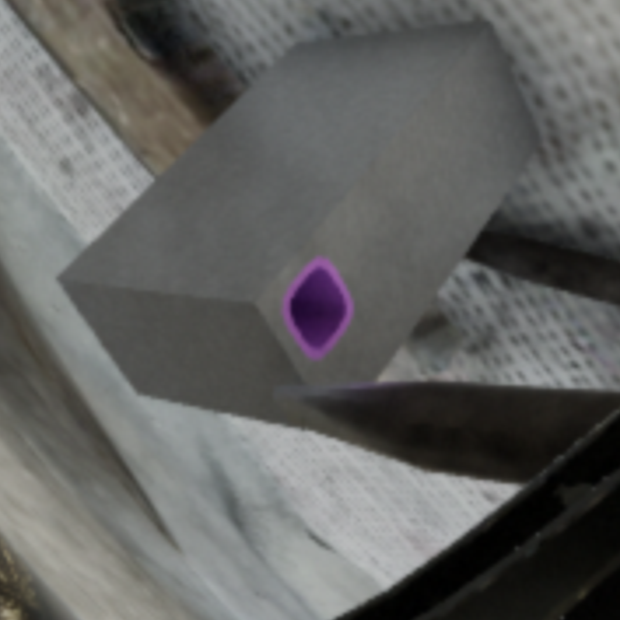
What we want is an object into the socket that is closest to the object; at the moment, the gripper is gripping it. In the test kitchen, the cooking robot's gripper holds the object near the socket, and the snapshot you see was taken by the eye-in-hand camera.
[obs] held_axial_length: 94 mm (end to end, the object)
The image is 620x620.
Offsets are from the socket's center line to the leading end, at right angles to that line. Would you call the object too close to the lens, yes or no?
Yes

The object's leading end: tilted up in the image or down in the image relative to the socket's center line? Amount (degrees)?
2° down

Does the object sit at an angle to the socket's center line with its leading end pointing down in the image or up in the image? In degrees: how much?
2° down

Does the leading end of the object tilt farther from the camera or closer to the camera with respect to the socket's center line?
Farther

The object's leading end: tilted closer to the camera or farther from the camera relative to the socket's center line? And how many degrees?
9° farther

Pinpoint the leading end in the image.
(288, 406)

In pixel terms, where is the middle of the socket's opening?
(318, 308)

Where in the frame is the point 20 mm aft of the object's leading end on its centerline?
(393, 420)

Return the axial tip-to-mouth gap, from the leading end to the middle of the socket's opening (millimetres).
2.7

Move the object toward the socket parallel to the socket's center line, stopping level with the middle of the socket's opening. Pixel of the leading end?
(274, 403)

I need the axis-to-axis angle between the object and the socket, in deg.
9
